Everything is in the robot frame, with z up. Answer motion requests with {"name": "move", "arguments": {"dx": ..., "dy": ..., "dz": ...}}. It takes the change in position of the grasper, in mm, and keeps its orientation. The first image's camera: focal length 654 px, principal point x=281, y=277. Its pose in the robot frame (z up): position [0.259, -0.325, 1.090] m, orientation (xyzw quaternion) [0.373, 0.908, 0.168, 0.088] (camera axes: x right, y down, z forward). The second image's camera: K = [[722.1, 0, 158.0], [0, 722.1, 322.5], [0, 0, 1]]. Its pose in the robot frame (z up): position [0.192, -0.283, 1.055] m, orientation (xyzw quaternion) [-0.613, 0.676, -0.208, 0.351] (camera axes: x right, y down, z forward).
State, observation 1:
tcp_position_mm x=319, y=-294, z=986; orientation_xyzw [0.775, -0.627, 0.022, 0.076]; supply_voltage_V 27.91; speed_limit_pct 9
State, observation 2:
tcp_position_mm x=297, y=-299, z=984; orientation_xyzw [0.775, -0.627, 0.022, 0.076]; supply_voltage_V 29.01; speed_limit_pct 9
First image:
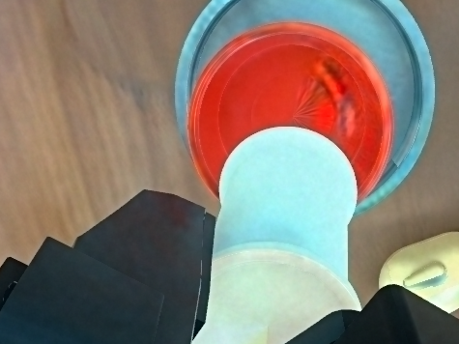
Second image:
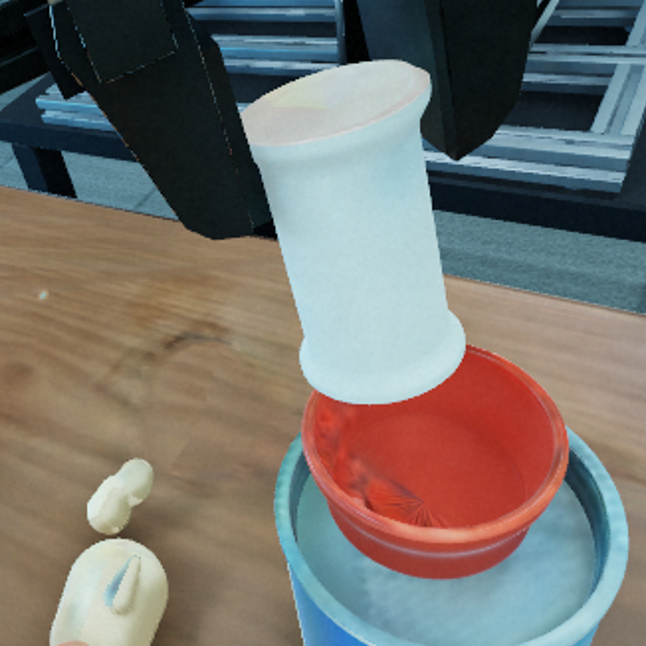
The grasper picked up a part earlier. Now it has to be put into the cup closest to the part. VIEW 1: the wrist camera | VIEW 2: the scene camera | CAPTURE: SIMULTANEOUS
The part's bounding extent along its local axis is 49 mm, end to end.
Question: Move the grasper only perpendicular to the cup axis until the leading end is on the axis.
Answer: {"name": "move", "arguments": {"dx": -7, "dy": -7, "dz": 0}}
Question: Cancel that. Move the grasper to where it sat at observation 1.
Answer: {"name": "move", "arguments": {"dx": 22, "dy": 5, "dz": 2}}
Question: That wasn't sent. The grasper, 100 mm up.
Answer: {"name": "move", "arguments": {"dx": 0, "dy": 0, "dz": 100}}
